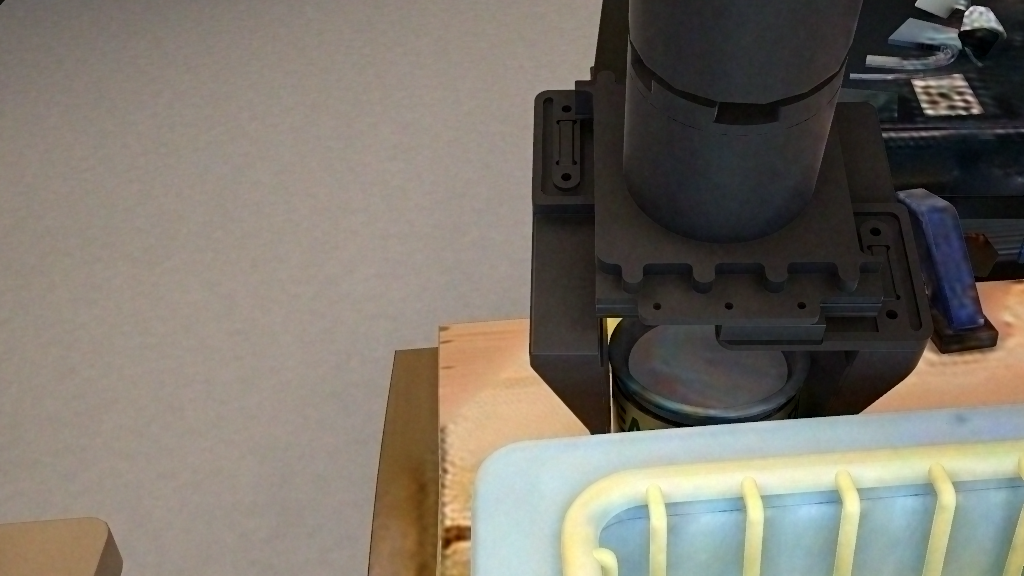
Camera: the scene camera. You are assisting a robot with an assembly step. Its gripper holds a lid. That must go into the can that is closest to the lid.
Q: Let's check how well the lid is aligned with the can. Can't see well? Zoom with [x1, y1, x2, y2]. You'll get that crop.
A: [550, 216, 910, 576]
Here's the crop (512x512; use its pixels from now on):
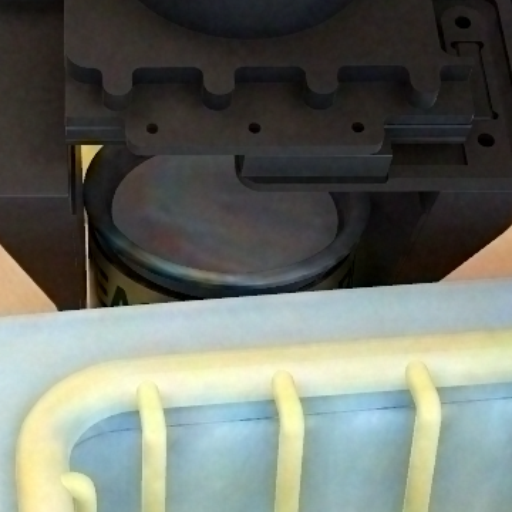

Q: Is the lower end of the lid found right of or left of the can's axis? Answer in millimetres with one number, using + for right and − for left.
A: 0.6

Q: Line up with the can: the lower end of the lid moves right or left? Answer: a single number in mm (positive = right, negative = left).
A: -0.6

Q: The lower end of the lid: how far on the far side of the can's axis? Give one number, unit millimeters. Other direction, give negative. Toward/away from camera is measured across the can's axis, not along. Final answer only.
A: -4.2

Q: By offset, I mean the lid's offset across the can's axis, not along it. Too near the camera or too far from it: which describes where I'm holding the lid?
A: Too near the camera.

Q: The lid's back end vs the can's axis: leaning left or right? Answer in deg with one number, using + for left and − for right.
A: -1.0
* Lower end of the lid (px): [223, 217]
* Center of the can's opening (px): [221, 214]
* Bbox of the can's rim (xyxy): [93, 137, 351, 300]
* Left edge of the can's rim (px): [92, 207]
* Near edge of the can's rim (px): [217, 301]
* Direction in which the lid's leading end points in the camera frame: [0.05, 0.81, 0.58]
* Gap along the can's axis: 2.5 mm
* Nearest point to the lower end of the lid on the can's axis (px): [221, 206]
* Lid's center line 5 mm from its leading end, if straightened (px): [223, 201]
